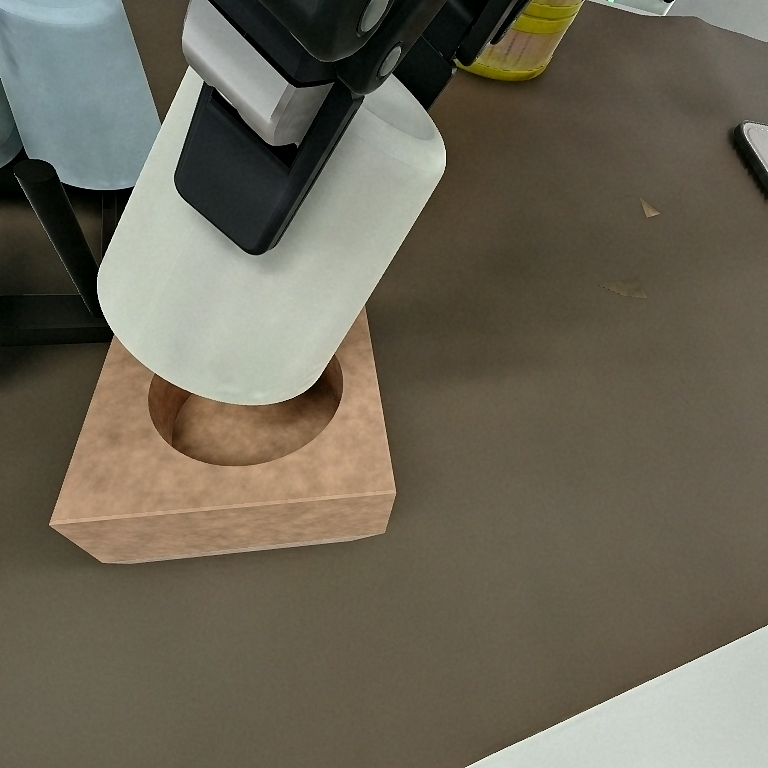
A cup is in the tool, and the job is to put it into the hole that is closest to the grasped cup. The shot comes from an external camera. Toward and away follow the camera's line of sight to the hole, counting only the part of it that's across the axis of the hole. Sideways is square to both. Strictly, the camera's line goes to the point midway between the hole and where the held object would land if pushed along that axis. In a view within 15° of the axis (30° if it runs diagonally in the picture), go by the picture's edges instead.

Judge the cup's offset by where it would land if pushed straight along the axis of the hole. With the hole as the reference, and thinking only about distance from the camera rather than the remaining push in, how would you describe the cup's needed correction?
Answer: Further from the camera

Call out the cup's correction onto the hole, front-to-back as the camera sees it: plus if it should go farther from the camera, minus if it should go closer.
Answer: +4 mm

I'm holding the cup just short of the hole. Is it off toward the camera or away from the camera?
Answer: It's off toward the camera.

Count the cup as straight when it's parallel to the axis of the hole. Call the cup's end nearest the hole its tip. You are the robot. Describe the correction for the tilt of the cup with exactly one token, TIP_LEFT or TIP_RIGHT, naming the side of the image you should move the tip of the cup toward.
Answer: TIP_RIGHT

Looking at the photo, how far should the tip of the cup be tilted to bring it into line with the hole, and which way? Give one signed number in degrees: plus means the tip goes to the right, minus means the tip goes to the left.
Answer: 28.1°

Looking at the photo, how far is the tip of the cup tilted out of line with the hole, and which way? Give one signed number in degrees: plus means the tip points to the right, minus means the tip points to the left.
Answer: -28.1°

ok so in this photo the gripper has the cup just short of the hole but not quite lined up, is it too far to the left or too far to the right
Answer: too far to the left

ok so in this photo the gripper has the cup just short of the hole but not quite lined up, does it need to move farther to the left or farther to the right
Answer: farther to the right
